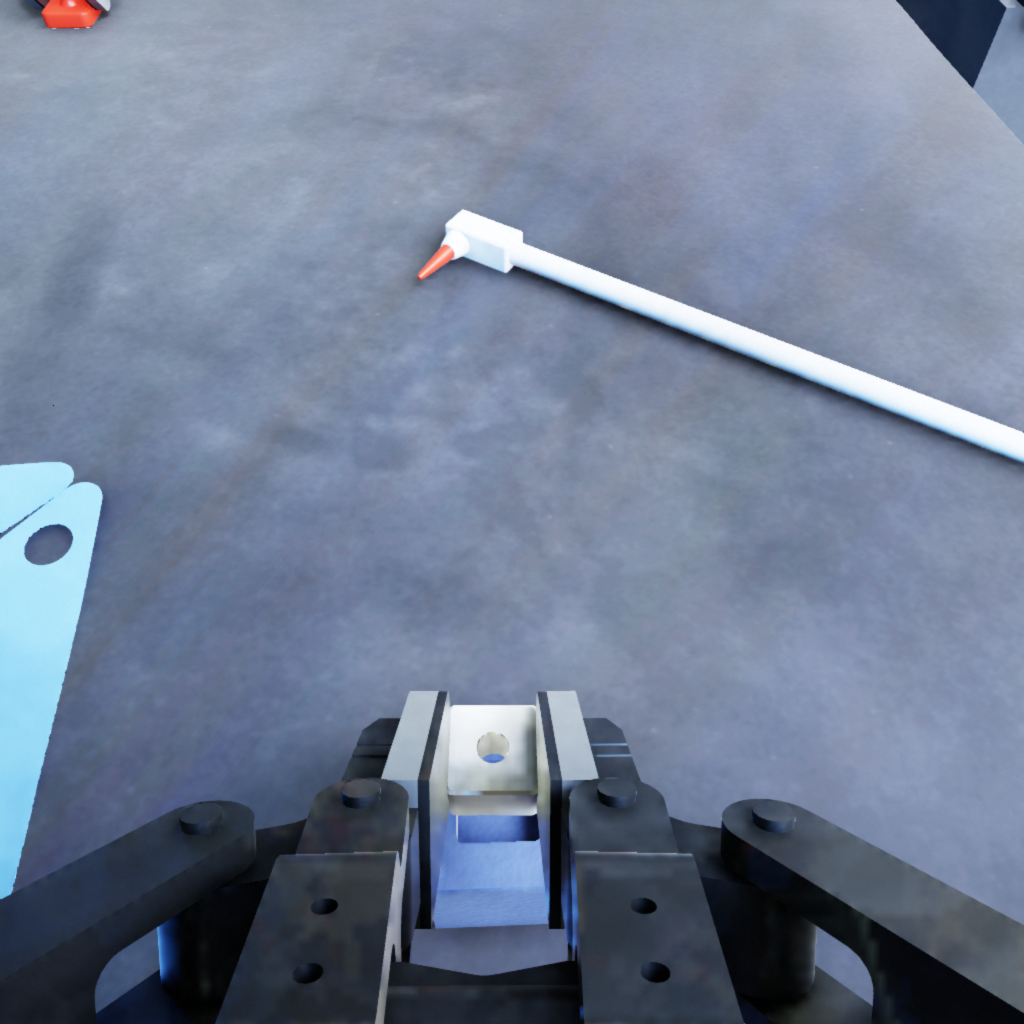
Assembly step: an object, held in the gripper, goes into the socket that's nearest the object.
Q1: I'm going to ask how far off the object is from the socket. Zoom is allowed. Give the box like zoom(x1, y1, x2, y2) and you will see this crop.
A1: zoom(370, 660, 620, 910)
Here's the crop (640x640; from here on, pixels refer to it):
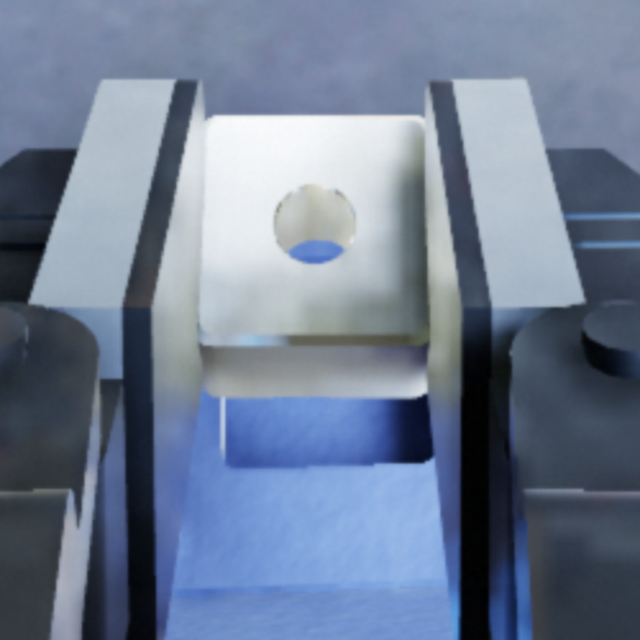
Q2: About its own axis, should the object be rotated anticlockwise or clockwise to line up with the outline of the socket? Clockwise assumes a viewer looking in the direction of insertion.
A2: Anticlockwise
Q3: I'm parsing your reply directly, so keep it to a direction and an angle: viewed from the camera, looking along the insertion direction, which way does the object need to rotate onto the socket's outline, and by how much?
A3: counterclockwise 2.3°
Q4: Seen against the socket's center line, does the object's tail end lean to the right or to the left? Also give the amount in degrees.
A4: 0.2 deg left
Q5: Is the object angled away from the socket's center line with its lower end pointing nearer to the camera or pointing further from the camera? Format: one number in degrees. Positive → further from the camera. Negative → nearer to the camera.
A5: 1.1
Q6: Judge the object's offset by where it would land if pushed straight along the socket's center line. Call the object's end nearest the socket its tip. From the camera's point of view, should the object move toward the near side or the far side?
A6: Toward the far side.
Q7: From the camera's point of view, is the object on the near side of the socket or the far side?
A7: The near side.
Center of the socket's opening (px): [327, 358]
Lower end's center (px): [317, 286]
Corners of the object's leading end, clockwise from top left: [209, 178], [429, 178], [432, 400], [199, 400]
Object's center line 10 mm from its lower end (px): [315, 234]
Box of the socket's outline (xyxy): [221, 252, 438, 470]
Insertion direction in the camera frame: [0.00, 0.61, 0.79]
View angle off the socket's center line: 19.7 deg
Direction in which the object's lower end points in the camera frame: [0.00, 0.60, 0.80]
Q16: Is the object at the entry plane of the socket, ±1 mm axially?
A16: No
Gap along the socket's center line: 23.2 mm
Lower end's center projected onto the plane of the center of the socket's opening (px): [322, 394]
